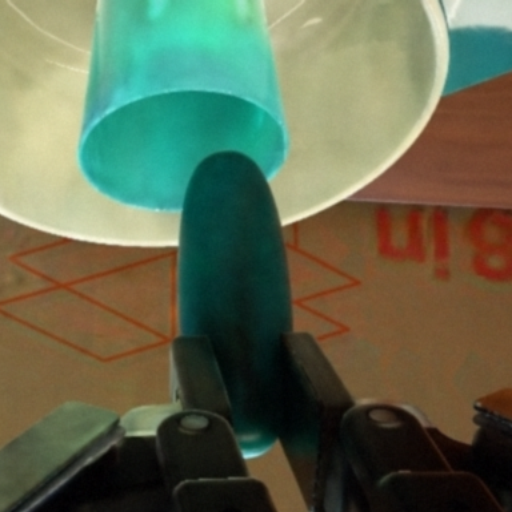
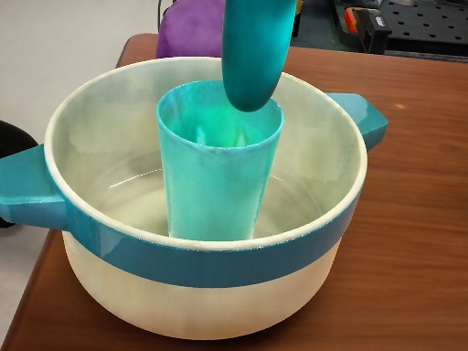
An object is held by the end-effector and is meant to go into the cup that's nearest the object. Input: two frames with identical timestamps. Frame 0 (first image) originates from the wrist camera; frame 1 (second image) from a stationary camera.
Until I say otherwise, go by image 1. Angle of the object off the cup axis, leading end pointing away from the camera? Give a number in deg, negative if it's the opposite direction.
-1
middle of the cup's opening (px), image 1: (181, 157)
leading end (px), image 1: (224, 158)
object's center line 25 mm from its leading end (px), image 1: (230, 255)
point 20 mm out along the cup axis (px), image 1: (184, 232)
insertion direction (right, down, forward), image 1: [0.01, -0.94, 0.33]
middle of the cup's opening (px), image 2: (220, 111)
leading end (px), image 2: (246, 107)
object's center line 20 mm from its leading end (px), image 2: (252, 60)
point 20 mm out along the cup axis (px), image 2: (224, 64)
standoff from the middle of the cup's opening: 1.3 mm
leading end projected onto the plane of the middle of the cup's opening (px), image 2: (245, 110)
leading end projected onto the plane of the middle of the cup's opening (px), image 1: (224, 153)
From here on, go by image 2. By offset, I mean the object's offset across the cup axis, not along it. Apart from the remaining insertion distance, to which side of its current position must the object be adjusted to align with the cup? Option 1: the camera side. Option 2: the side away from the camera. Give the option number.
1
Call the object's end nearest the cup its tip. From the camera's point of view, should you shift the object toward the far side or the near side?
The near side
